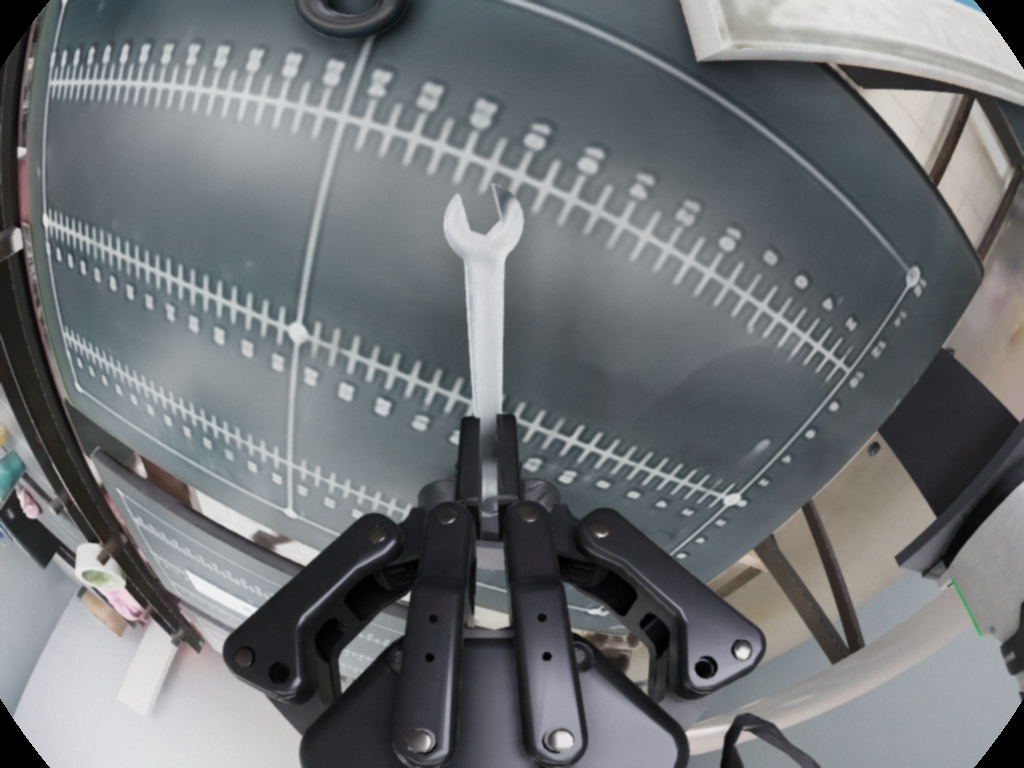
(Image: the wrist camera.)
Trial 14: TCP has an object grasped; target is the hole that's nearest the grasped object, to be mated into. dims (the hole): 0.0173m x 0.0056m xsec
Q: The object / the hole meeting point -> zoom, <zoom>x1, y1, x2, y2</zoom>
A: <zoom>380, 400, 570, 590</zoom>
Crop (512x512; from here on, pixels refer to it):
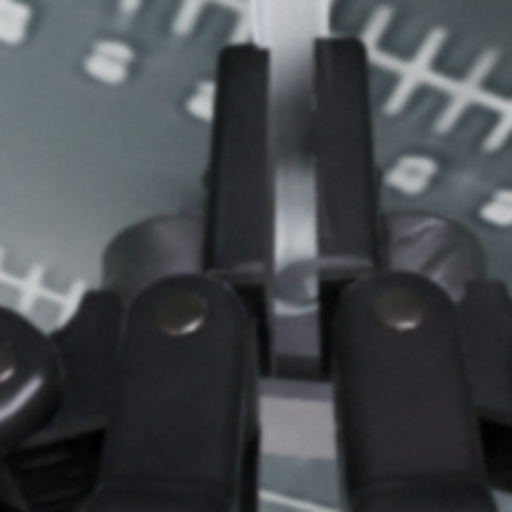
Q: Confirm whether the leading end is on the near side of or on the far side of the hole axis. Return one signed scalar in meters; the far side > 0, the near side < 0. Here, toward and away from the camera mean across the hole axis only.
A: -0.002
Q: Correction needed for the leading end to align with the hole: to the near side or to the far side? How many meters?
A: Far side, 0.002 m
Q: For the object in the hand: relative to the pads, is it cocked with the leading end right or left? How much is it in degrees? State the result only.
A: 0°
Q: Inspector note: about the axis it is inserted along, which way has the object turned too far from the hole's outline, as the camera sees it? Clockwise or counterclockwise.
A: counterclockwise
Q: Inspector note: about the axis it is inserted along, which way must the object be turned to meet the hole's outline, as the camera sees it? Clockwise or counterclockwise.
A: clockwise
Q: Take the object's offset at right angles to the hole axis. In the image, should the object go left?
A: No
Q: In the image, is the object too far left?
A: Yes
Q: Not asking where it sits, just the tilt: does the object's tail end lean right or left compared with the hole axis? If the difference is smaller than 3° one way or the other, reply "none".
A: none
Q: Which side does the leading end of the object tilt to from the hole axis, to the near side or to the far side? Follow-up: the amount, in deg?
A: Far side, 1°
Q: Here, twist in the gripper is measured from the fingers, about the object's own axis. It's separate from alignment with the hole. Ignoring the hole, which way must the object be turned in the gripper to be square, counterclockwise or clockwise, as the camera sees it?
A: It must be turned clockwise in the gripper.
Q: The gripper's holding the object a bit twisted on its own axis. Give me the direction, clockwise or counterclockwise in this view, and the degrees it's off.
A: Counterclockwise, 14°
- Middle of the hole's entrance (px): (310, 369)
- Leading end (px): (298, 303)
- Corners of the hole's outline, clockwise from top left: (264, 352), (361, 360), (358, 385), (259, 377)
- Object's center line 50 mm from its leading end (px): (290, 68)
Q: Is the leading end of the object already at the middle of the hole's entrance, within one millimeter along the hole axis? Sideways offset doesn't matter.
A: No
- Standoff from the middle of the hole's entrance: 0.022 m
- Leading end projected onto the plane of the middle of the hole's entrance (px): (303, 380)
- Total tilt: 1°
